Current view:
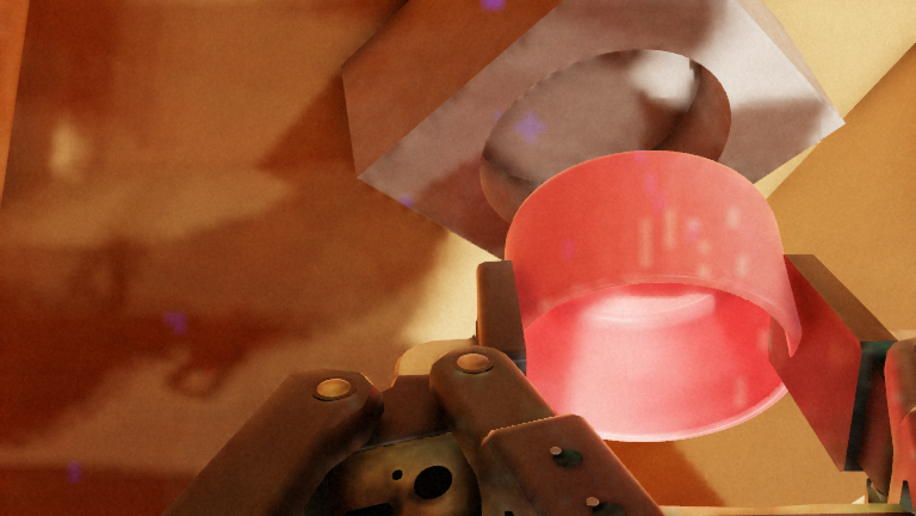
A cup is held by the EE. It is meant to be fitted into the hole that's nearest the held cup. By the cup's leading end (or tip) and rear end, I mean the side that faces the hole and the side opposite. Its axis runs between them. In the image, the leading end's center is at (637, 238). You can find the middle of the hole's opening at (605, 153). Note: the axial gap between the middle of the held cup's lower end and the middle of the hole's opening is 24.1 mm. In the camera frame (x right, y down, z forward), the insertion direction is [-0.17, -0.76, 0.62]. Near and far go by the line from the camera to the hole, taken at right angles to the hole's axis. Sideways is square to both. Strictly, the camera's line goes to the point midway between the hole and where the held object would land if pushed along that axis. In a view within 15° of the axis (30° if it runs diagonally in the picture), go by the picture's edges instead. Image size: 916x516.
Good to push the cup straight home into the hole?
No. Tilt the cup's rear end 12° right and 6° to the far side, pivoting on its leading end. Then push it straight in.
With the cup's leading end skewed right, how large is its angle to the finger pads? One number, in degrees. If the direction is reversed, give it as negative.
4
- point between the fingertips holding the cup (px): (640, 300)
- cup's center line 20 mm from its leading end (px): (644, 319)
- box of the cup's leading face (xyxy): [511, 145, 769, 313]
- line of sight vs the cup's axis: 49°
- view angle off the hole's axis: 48°
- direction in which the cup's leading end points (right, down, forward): [0.06, -0.76, 0.64]
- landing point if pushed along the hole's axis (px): (605, 154)
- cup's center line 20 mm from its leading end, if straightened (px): (668, 318)
